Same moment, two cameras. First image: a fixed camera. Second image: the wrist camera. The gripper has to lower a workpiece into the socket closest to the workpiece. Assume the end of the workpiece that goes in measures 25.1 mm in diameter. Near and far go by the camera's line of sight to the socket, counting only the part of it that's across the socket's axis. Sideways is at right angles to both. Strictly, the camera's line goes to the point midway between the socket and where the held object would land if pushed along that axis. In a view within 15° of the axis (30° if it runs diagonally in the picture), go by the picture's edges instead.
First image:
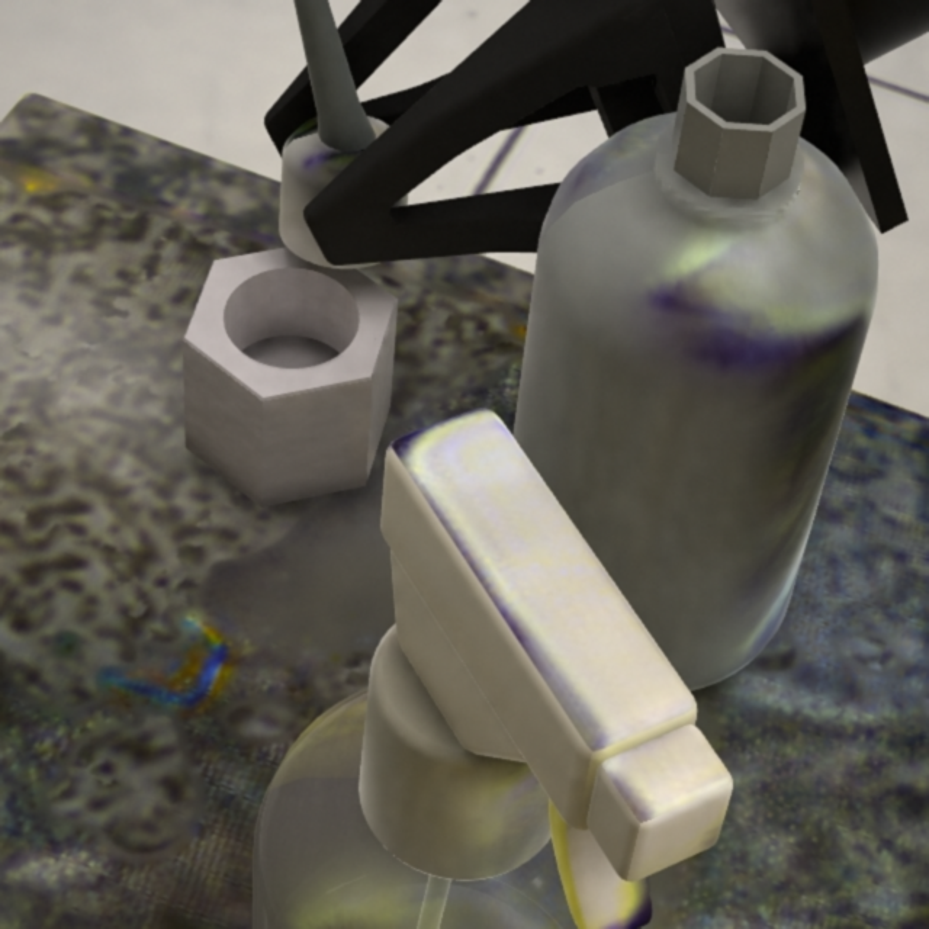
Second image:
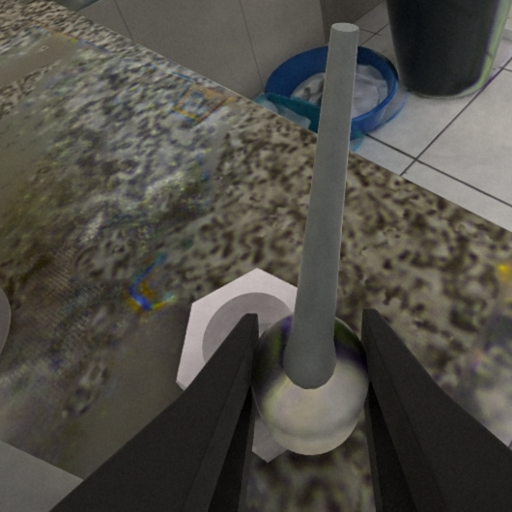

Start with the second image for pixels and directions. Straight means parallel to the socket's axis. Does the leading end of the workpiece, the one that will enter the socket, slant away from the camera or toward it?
away
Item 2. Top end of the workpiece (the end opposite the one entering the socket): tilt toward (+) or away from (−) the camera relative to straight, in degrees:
8°
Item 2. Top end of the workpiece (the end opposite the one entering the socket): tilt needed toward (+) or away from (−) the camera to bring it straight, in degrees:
-8°
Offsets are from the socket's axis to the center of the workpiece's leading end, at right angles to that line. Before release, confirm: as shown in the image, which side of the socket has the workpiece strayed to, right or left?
Right
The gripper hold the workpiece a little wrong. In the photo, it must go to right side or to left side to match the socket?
Left side
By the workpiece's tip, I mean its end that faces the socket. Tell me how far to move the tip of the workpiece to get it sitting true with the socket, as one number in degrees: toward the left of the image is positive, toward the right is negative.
-5°
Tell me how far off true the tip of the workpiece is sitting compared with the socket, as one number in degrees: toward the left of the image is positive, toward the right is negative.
5°
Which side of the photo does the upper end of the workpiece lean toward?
The right.
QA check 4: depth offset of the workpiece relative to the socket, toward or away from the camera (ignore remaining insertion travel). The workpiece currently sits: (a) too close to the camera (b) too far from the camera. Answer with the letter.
a
